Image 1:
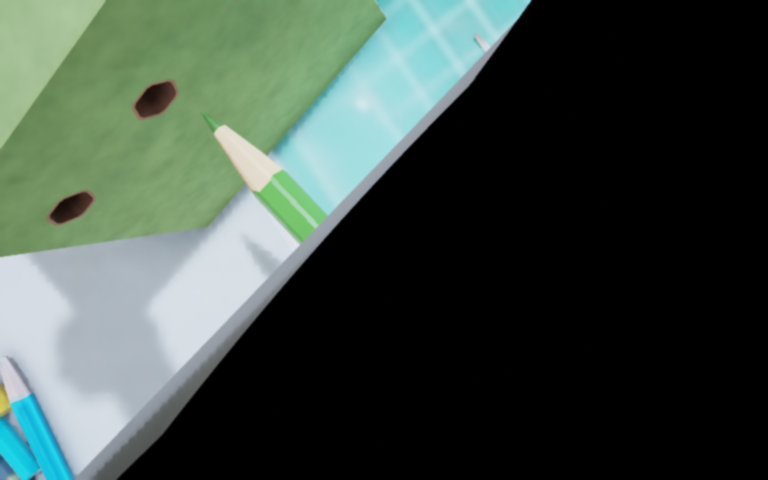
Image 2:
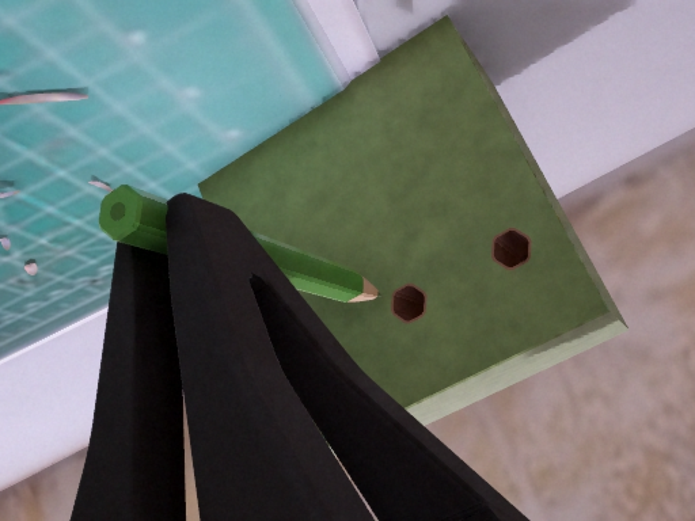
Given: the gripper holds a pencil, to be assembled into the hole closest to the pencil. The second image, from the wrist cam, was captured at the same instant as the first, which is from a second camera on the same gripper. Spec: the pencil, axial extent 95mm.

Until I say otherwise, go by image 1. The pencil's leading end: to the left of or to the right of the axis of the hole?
Right
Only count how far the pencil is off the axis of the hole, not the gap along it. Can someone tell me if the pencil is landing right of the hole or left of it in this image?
It's landing right of it.
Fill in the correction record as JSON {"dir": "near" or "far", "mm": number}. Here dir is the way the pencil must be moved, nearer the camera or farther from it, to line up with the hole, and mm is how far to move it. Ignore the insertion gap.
{"dir": "near", "mm": 1.8}
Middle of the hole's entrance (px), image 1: (156, 99)
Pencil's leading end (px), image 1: (202, 111)
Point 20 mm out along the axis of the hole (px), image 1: (226, 173)
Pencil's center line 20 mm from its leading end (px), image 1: (270, 184)
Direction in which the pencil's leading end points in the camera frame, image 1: [-0.69, -0.72, 0.07]
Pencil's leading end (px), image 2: (380, 295)
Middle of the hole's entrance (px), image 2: (408, 303)
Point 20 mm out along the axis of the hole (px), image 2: (378, 293)
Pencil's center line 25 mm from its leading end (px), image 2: (338, 281)
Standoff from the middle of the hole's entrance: 6.9 mm
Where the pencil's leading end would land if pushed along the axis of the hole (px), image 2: (390, 298)
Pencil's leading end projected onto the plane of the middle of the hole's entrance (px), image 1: (178, 87)
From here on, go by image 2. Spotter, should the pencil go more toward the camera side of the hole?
Yes
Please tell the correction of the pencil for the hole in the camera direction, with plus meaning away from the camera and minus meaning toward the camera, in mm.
-5.1 mm
